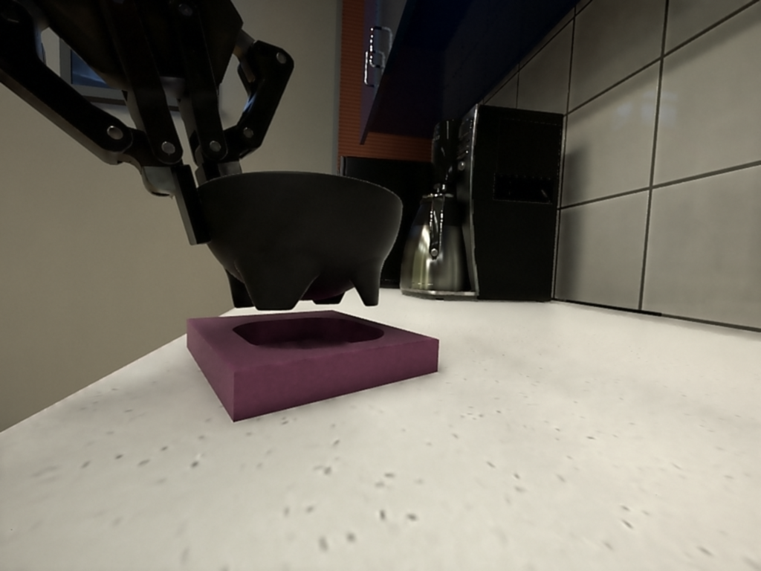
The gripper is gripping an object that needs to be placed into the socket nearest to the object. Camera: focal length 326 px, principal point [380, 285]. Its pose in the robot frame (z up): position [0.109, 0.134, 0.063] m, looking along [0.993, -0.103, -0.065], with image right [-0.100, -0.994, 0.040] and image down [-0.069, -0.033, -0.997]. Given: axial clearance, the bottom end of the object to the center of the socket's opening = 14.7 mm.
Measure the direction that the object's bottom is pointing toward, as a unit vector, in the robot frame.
[-0.10, -0.05, -0.99]
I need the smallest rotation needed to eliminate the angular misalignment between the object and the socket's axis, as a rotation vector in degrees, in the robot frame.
[3, -5, 0]
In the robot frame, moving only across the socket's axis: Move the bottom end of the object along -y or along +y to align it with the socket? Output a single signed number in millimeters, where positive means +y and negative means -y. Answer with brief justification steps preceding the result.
Move right ≈ 2.7 mm, along [0.11, -0.99, 0.00]
Move to the far side ≈ 2.1 mm, along [0.99, 0.11, 0.00]
y: 2.7 × -0.99 + 2.1 × 0.11 = -2.4 mm
Answer: -2.4
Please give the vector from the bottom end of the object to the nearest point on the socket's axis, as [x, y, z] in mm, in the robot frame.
[2.4, -2.5, 0.0]
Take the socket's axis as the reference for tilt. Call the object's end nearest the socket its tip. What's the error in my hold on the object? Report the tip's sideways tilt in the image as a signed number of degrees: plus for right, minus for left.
2°
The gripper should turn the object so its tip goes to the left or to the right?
So the tip goes to the left.
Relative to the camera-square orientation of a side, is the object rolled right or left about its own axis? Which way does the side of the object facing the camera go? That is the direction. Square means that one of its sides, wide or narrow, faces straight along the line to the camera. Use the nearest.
right
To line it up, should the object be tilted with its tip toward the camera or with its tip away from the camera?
Tilt it 6° with its tip away from the camera.
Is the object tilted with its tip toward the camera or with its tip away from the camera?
It's tilted 6° with its tip toward the camera.
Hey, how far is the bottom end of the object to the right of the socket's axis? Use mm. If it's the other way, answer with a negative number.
-2.7
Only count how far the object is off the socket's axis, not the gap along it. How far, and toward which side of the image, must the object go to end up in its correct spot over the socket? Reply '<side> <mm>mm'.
right 2.7mm
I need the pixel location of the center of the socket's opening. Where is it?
[310, 329]
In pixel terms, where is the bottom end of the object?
[306, 306]
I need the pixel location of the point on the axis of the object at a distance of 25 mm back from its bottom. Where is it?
[305, 266]
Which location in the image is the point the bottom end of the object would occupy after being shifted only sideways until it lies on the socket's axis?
[310, 306]
